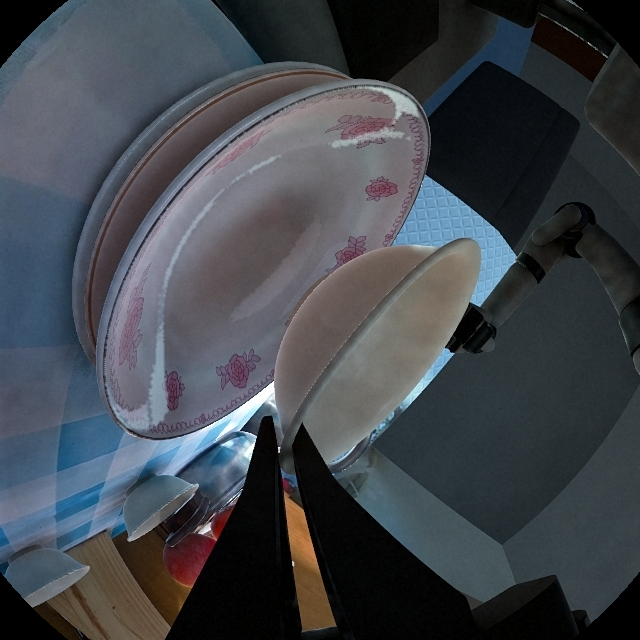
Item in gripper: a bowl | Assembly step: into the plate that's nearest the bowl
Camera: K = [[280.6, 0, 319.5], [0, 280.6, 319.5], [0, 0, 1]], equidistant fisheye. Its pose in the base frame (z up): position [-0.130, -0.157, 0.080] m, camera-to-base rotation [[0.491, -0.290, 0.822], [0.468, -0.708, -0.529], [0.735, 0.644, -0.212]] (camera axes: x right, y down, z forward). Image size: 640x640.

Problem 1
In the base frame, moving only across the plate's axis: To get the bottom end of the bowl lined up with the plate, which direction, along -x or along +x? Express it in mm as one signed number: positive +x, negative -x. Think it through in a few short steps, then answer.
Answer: Move down in the image ≈ 1.8 mm, along [-0.52, -0.86, 0.00]
Move farther from the camera ≈ -9.6 mm, along [0.86, -0.52, 0.00]
x: 1.8 × -0.52 + -9.6 × 0.86 = -9.2 mm
Final answer: -9.2

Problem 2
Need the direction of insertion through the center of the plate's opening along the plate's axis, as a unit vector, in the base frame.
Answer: [0.00, 0.00, -1.00]

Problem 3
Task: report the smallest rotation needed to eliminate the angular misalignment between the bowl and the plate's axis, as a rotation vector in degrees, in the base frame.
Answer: [11, 16, 0]

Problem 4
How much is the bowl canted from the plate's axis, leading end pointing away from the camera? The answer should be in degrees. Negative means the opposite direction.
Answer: 19

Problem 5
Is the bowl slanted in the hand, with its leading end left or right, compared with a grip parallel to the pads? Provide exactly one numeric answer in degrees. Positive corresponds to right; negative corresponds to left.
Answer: -30

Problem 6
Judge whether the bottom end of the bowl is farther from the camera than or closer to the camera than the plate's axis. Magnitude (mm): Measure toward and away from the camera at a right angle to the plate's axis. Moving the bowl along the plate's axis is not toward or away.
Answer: 9.6 mm farther

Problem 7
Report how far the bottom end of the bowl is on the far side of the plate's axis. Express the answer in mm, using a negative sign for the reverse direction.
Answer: 9.6
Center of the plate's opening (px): [304, 298]
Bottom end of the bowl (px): [328, 314]
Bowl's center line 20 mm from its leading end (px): [359, 339]
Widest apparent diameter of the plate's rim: 422 px
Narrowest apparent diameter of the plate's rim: 191 px
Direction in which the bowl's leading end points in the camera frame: [-0.65, -0.56, 0.52]
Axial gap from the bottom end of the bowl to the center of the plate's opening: 10.5 mm
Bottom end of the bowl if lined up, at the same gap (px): [322, 314]
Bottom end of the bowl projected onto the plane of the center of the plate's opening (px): [311, 299]
